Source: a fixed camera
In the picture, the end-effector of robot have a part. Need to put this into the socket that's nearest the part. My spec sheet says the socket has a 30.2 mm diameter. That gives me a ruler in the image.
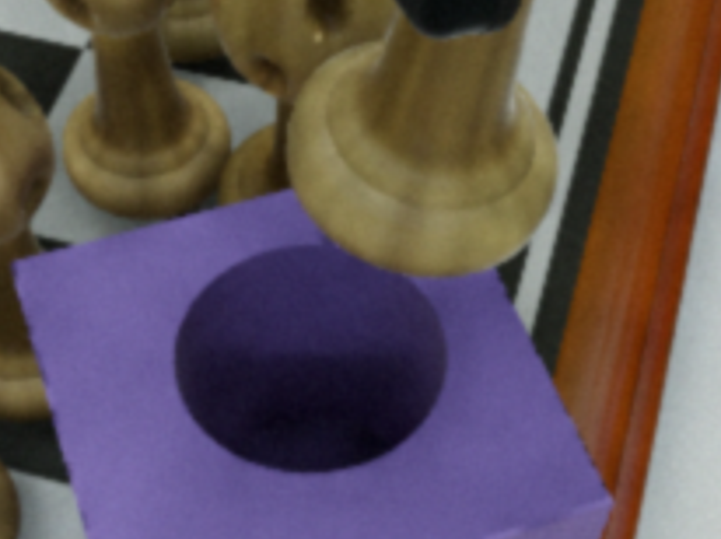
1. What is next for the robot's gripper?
Swing the part's back end 9° left, pivoting on its lower end. Shift the part 0.011 m left and 0.009 m to the near side. Then guide it straight in.

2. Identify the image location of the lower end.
(417, 174)

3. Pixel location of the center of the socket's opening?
(311, 353)

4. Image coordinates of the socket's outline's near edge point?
(306, 473)

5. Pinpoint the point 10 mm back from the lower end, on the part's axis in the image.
(438, 105)

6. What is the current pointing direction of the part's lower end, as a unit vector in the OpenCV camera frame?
[-0.18, 0.48, 0.86]

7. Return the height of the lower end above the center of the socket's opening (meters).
0.019

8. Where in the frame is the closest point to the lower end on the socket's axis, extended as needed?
(306, 242)

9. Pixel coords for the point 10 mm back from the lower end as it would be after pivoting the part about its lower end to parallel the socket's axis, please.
(422, 103)

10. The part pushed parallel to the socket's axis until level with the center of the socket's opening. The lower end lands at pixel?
(409, 289)
